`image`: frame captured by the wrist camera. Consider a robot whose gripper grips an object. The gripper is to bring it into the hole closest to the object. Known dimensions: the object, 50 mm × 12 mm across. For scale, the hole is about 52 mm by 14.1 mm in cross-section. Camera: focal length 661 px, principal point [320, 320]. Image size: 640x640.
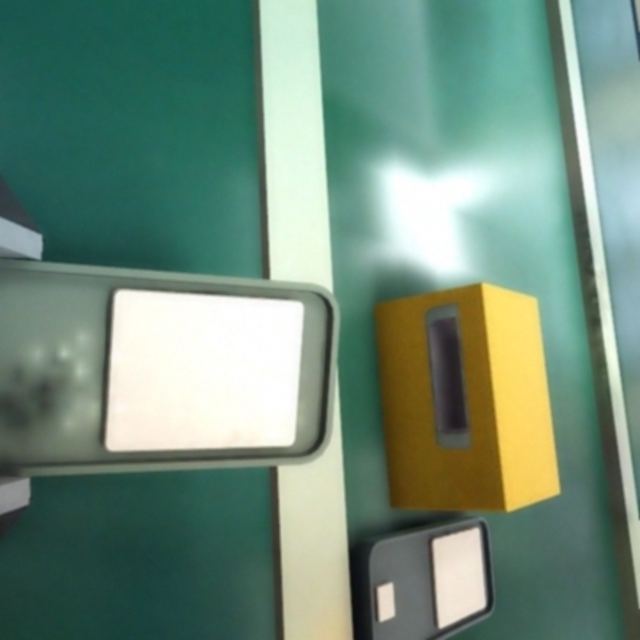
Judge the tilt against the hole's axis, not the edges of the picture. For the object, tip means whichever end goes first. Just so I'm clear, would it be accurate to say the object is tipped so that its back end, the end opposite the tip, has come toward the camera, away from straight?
No

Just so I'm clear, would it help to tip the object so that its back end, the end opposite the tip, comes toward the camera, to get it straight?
Yes

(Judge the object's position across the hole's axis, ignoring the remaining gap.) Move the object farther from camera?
Yes

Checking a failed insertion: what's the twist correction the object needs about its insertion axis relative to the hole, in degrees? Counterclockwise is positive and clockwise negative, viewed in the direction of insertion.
14°
